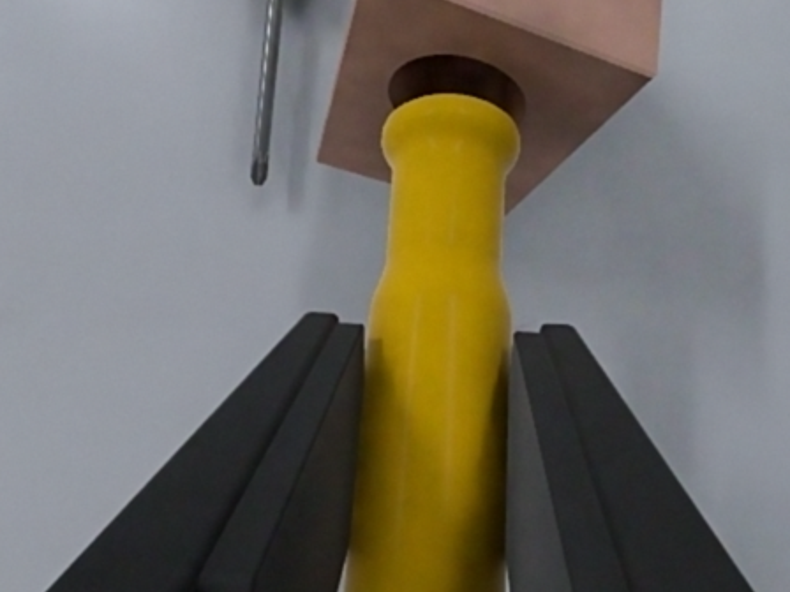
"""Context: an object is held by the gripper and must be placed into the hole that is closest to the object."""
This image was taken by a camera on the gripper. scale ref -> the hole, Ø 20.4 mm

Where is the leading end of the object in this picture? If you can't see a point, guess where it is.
(451, 131)
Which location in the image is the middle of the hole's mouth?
(456, 103)
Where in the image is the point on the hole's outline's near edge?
(464, 56)
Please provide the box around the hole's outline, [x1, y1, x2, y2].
[388, 54, 525, 142]
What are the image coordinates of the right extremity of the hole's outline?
(524, 115)
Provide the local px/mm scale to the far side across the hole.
4.1
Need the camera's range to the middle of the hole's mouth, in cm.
9.5 cm
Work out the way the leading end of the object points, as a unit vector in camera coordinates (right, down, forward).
[0.05, -0.95, 0.30]
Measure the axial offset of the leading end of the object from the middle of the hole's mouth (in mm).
6.1
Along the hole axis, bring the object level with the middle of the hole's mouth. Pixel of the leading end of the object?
(457, 95)
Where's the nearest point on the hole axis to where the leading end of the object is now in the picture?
(450, 138)
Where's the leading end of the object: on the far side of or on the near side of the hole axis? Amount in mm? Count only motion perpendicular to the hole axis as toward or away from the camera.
1.8 mm to the near side
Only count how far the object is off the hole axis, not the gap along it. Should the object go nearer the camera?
No
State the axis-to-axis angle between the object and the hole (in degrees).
6
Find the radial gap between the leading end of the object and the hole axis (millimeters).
1.8
